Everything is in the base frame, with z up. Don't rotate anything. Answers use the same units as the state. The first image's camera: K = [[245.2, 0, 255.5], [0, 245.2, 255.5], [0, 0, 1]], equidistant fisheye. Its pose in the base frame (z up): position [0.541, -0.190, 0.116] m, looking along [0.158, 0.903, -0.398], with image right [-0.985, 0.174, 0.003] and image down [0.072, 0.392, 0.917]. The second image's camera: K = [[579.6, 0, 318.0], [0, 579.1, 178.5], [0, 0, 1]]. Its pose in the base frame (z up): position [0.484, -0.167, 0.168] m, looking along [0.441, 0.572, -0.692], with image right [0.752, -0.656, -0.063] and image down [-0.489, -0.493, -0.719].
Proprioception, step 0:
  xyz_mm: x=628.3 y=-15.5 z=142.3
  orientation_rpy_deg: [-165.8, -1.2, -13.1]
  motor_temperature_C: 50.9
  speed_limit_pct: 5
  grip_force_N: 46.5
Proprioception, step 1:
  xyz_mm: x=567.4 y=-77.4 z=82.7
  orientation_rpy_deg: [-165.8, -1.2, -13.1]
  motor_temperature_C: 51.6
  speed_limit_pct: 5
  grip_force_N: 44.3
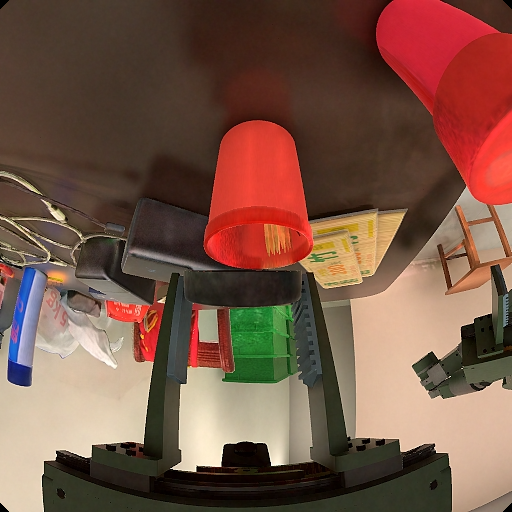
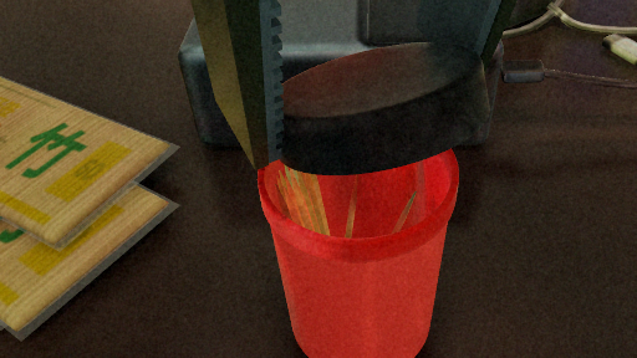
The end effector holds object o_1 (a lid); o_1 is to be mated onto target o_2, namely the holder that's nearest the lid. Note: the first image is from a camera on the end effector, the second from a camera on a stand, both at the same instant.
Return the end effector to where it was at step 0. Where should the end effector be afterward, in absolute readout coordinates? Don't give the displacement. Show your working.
Now at x=567.4 y=-77.4 z=82.7
Move by x=60.9 y=61.9 z=59.6
x: 567.4 + 60.9 = 628.3
y: -77.4 + 61.9 = -15.5
z: 82.7 + 59.6 = 142.3
=> x=628.3 y=-15.5 z=142.3

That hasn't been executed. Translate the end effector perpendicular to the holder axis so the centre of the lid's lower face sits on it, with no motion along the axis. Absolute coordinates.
x=560.3 y=-76.6 z=82.7
